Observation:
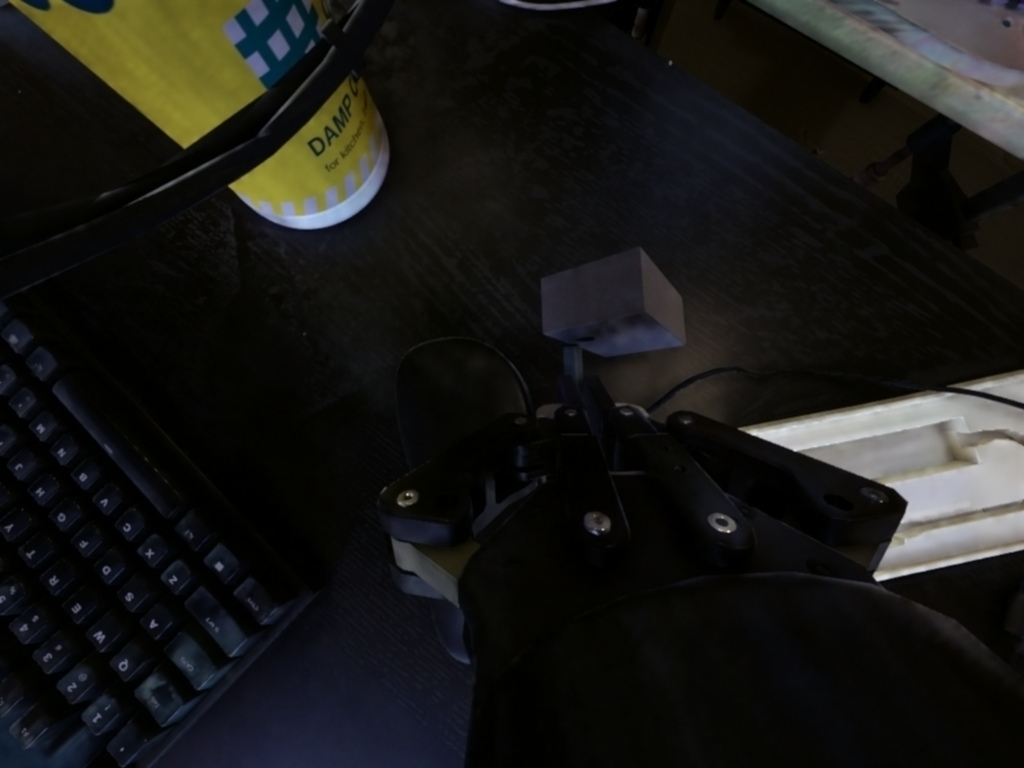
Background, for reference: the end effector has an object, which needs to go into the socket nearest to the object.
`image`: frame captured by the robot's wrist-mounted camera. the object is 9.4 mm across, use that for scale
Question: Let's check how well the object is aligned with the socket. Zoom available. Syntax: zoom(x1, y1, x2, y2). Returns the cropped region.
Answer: zoom(520, 310, 620, 410)
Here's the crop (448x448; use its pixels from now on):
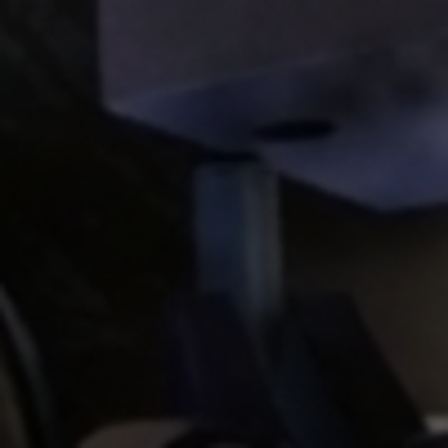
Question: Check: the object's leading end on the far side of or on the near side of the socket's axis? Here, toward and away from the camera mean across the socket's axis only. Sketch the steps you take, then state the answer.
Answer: Leading end at [233, 154], socket at [293, 131]
Gap along the axis ≈ 3.0 mm
Pushed straight in, it lands at [232, 128]
Its miss has a component of 7.5 px to the near side
Scale that way ≈ 2.14 px/mm
Offset = 7.5 / 2.14 = 3.5 mm
Answer: near side
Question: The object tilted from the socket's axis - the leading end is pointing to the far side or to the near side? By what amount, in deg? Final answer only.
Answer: 1° to the near side
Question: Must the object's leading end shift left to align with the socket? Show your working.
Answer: Leading end at [233, 154], socket at [293, 131]
Gap along the axis ≈ 3.0 mm
Pushed straight in, it lands at [232, 128]
Its miss has a component of 61.5 px left
Scale that way ≈ 8.93 px/mm
Offset = 61.5 / 8.93 = 6.9 mm
Answer: no
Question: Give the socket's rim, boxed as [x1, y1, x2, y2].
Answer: [249, 120, 338, 142]
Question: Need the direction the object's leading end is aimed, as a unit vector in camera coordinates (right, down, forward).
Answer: [-0.03, -0.99, 0.11]
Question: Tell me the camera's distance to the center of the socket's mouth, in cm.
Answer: 18.7 cm
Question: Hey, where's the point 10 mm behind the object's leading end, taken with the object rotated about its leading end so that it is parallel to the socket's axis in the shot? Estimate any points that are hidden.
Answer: [237, 241]
